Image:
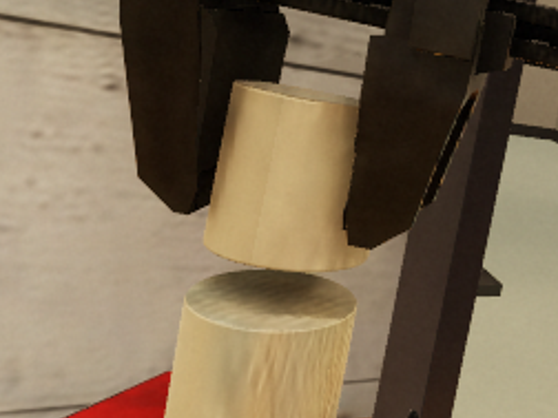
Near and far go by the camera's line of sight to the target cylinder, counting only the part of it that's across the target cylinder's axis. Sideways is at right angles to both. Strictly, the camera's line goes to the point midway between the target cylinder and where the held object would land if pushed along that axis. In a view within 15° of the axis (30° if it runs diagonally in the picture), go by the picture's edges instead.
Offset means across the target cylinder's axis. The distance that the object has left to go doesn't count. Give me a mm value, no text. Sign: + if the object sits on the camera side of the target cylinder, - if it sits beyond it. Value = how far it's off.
-4.9

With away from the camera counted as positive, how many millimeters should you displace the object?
-4.9 mm

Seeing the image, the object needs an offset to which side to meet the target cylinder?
The left

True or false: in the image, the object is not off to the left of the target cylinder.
True

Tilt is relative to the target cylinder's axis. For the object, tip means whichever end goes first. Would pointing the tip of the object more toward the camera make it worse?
Yes

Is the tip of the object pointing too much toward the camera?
Yes

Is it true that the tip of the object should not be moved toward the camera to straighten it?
Yes
